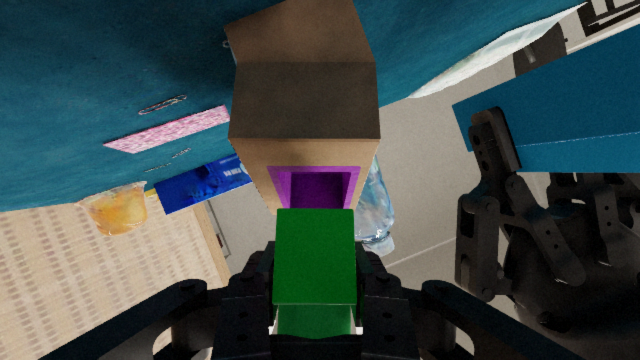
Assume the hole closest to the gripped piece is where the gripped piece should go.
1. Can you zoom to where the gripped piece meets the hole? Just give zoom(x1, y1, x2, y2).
zoom(120, 40, 440, 360)
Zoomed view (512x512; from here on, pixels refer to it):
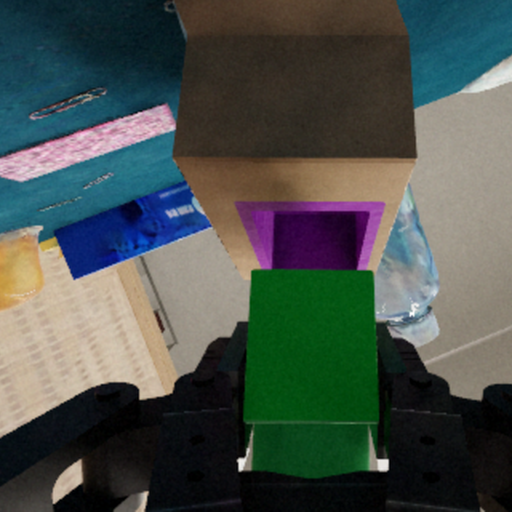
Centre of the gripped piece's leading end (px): (311, 297)
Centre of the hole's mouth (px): (312, 246)
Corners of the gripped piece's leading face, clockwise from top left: (250, 268), (374, 269), (353, 316), (269, 315)
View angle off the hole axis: 72°
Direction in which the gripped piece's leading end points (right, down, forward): [0.00, -0.93, 0.36]
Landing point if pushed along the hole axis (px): (312, 226)
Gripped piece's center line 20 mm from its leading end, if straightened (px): (311, 364)

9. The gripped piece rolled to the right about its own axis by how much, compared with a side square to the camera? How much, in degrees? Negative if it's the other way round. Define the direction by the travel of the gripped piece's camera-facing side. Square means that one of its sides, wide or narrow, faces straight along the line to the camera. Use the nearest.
0

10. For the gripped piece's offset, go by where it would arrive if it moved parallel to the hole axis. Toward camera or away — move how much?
20.5 mm away from the camera.

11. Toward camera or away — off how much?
20.5 mm toward the camera.
